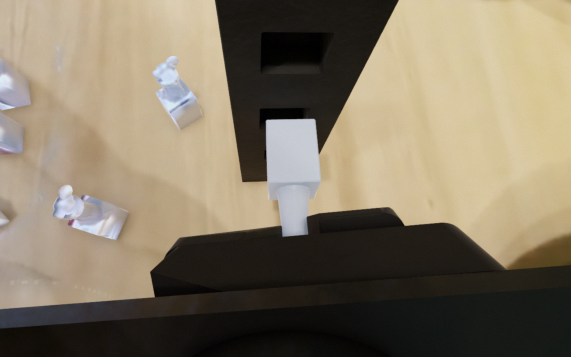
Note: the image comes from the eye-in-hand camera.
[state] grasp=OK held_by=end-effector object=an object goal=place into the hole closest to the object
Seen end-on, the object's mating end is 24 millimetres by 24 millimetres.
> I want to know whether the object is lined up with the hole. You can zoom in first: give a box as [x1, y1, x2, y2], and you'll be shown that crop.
[200, 50, 420, 270]
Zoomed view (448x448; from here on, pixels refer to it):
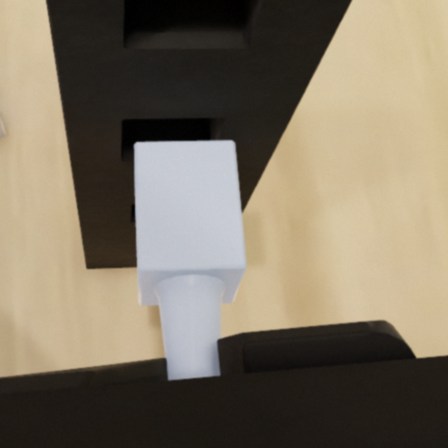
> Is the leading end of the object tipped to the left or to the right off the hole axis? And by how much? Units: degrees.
0°
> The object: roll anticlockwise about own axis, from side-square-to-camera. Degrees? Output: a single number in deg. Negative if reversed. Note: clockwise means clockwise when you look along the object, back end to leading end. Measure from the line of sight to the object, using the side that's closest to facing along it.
-5
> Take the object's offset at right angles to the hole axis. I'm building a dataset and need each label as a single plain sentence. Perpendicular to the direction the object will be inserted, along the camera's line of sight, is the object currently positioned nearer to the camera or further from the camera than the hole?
It is positioned nearer to the camera.
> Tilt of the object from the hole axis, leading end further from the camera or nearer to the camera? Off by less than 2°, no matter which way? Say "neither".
Further
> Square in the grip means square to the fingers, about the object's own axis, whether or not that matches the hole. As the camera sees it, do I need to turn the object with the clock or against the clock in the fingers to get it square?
against
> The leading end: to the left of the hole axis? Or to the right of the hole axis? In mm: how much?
3 mm right
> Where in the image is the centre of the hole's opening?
[170, 141]
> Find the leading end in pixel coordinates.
[182, 165]
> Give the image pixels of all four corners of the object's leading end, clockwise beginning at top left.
[133, 140], [235, 138], [224, 187], [134, 189]
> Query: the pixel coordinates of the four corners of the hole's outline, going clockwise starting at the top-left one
[121, 119], [225, 117], [211, 160], [121, 161]
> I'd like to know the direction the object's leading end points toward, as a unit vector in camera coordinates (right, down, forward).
[-0.05, -0.92, 0.39]
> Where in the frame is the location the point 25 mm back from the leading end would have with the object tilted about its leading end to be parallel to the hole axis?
[188, 261]
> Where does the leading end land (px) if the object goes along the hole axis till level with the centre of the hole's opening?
[180, 137]
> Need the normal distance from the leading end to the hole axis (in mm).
3
